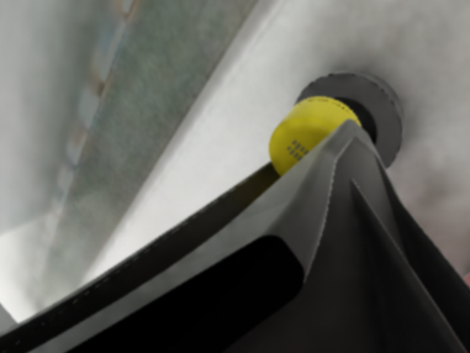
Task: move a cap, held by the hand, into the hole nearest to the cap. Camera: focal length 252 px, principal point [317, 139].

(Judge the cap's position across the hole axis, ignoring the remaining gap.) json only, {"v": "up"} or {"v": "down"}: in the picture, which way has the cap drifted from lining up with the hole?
{"v": "up"}
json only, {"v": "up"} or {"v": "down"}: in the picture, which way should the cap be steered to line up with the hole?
{"v": "down"}
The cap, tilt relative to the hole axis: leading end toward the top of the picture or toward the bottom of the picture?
up
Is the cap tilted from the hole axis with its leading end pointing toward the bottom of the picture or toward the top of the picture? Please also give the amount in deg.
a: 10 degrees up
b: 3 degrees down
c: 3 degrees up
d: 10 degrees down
a
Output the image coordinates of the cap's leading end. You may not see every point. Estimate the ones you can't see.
[323, 133]
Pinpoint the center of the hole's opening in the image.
[341, 132]
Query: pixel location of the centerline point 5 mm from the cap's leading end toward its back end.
[320, 139]
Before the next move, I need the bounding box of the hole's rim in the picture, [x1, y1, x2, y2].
[309, 97, 376, 164]
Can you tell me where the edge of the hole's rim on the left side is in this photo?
[309, 128]
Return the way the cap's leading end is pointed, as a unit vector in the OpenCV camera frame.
[0.27, -0.49, 0.83]
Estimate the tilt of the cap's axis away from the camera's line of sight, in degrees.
32
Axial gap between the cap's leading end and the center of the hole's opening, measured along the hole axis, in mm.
24.5 mm
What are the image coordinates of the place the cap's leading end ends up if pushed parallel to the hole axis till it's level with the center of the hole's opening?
[340, 118]
